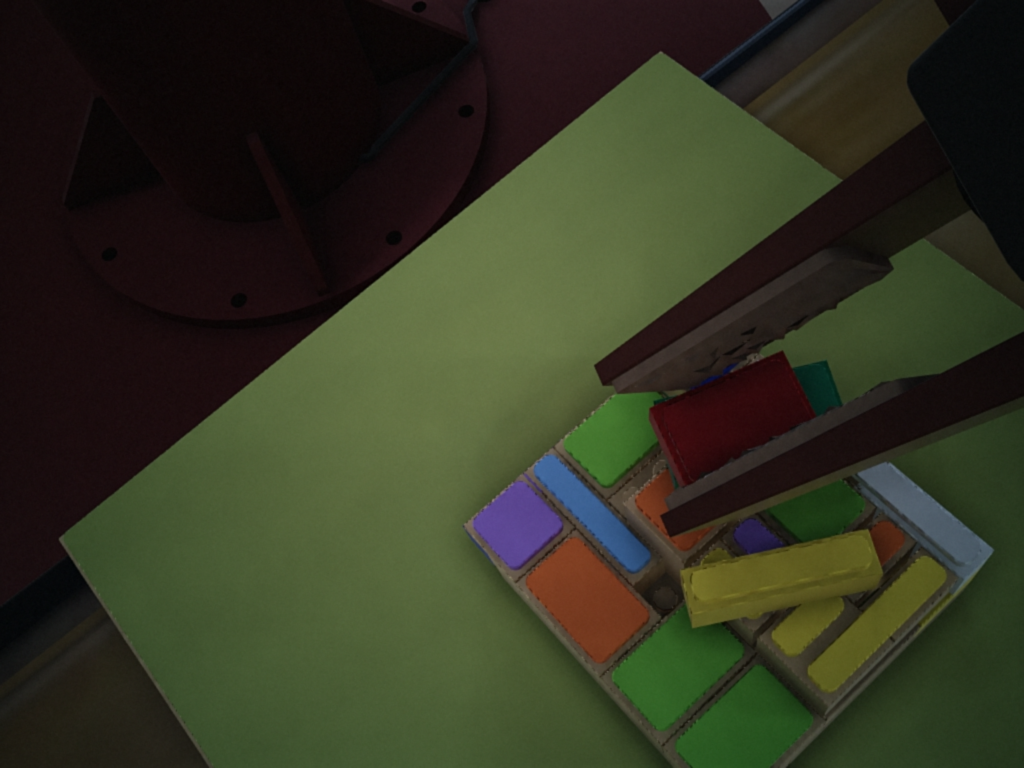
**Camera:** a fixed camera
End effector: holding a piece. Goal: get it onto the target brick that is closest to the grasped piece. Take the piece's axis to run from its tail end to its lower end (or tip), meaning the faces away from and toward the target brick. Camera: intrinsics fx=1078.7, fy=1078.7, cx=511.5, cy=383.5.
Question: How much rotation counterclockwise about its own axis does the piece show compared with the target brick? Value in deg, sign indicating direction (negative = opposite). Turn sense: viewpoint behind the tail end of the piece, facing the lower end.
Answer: 11
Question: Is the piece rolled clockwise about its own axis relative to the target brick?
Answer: no
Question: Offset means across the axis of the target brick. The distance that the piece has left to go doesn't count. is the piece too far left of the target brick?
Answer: yes
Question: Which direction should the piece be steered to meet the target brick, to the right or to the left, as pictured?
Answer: It should be steered to the right.
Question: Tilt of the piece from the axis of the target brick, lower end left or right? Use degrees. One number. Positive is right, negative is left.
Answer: -5
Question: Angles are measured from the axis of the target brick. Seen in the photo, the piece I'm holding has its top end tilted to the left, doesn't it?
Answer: No
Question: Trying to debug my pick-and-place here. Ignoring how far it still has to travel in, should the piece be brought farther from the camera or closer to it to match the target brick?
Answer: Farther
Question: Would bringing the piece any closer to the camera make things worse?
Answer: Yes
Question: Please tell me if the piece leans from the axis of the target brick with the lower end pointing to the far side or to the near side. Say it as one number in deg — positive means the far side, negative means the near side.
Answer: 12
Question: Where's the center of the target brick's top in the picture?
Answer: (751, 414)
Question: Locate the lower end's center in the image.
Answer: (731, 433)
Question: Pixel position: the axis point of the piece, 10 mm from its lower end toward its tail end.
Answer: (737, 421)
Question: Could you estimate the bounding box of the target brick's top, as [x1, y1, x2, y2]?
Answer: [659, 360, 848, 469]
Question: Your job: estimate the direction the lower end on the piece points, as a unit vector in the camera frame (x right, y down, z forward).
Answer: [0.11, 0.23, 0.97]
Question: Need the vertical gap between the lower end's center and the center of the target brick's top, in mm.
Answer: 4.5
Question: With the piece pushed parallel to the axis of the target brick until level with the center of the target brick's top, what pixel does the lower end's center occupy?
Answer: (731, 443)
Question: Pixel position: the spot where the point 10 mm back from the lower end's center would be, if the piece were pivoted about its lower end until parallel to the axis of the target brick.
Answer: (732, 408)
